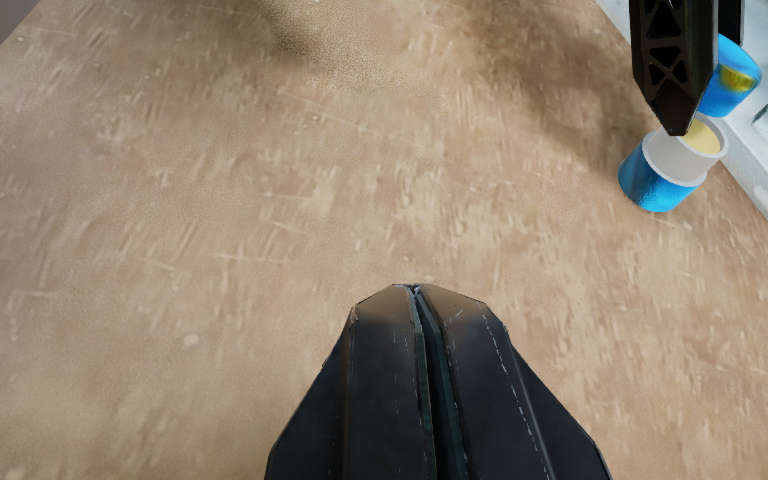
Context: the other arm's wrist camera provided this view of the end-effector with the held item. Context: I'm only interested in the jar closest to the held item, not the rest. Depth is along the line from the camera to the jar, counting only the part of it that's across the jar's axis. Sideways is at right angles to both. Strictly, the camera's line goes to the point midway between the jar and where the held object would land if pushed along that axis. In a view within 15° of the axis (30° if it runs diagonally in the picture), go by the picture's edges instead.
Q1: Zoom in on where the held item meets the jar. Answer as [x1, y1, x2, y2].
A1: [600, 20, 760, 180]
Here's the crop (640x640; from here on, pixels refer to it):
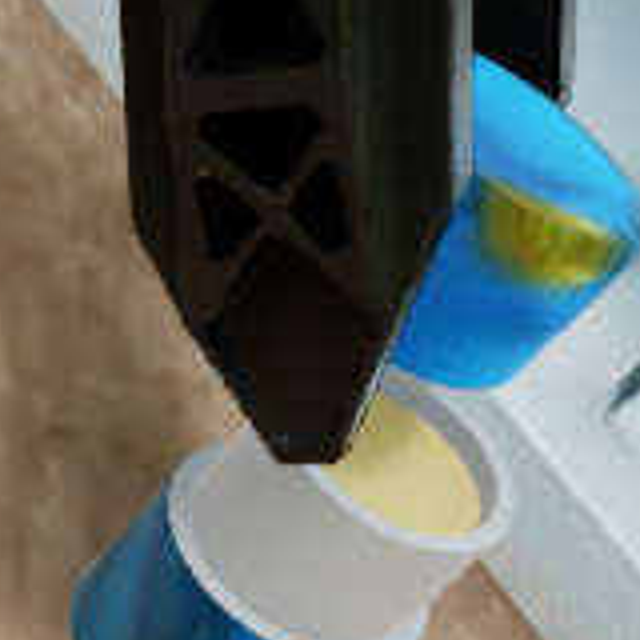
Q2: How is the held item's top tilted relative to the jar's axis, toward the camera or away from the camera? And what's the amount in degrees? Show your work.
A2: If it were straight, the held item would be seen about 59° from end-on
It's seen about 70° from end-on
Its top leans 70 - 59 = 11° away from the camera, so its bottom points toward the camera
=> away, 11°
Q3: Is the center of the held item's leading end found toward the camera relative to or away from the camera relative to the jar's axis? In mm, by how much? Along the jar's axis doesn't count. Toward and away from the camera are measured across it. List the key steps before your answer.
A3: Bottom at (375, 280), jar at (398, 451)
Gap along the axis ≈ 12.2 mm
Pushed straight on, it lands at (301, 361)
Its miss has a component of 11.3 px away from the camera
Scale that way ≈ 5.65 px/mm
Offset = 11.3 / 5.65 = 2.0 mm
=> away, 2.0 mm
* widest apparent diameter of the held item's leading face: 331 px
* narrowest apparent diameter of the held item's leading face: 123 px
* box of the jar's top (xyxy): [281, 354, 516, 552]
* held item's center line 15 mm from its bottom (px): (486, 165)
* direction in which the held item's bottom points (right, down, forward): [-0.37, 0.58, 0.72]
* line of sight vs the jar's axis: 57°
